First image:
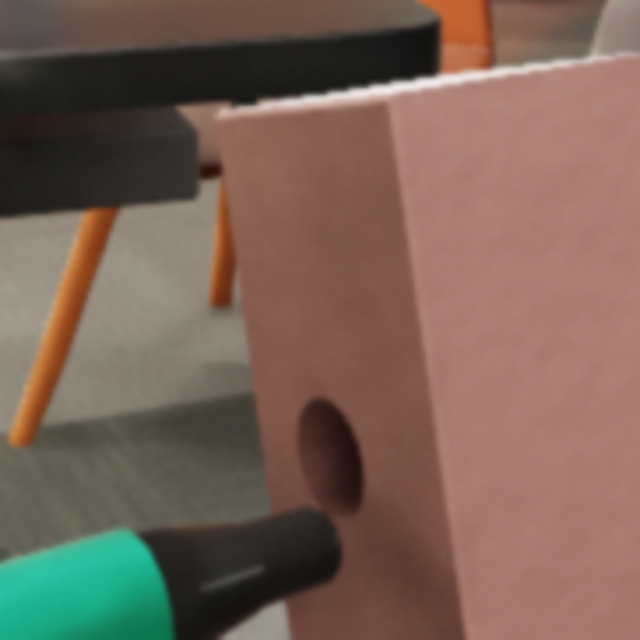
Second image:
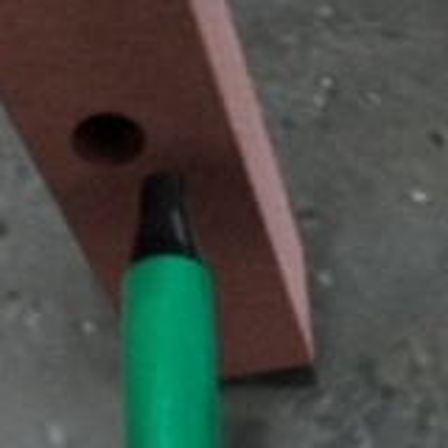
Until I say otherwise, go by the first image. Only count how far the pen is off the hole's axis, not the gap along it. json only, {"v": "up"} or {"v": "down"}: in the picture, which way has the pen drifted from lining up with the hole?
{"v": "down"}

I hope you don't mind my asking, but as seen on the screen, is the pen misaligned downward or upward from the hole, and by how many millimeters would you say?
Downward, 6 mm

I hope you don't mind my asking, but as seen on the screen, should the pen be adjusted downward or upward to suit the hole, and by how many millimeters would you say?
Upward, 6 mm

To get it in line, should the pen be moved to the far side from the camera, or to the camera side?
To the far side from the camera, 5 mm.

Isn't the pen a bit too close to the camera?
Yes
